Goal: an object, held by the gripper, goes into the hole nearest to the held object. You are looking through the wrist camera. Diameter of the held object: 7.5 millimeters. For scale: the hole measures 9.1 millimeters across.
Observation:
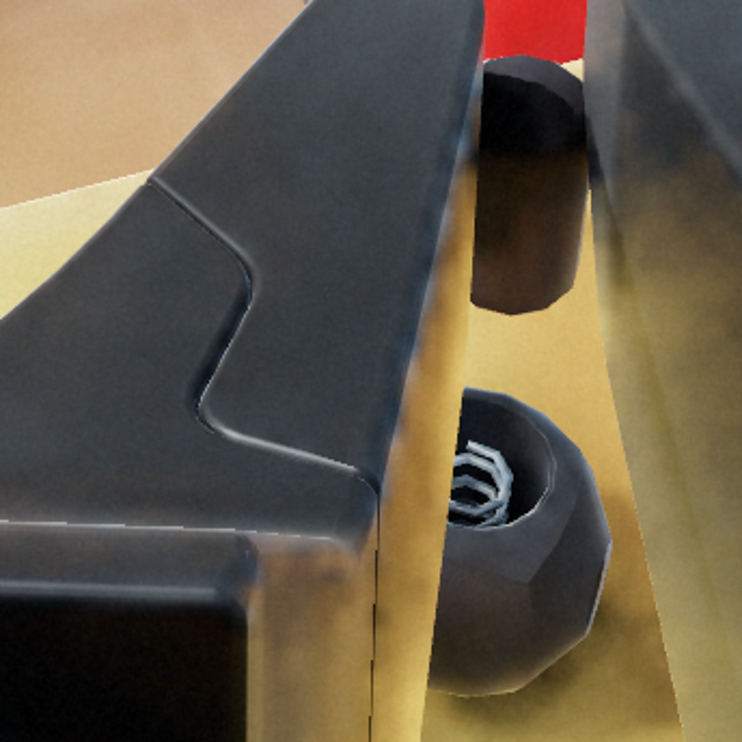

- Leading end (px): [508, 263]
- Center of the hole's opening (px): [474, 460]
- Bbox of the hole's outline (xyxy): [400, 399, 548, 525]
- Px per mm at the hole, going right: 16.5
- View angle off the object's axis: 39.9°
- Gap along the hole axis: 20 mm
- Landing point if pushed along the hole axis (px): [484, 495]
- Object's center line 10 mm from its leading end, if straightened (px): [522, 128]

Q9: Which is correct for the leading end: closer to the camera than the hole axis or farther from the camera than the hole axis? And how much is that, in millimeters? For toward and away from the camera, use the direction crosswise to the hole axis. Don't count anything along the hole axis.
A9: Closer, 2 mm

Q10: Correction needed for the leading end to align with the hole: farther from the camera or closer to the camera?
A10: Farther

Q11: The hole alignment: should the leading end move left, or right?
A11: Left

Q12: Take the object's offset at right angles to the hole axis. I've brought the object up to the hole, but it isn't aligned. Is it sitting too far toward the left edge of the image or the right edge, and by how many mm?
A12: The right edge, 1 mm

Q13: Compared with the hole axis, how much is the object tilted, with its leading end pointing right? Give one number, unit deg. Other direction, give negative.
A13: 0.3

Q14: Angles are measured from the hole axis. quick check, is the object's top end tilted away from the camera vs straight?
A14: no

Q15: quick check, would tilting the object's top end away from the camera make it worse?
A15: no
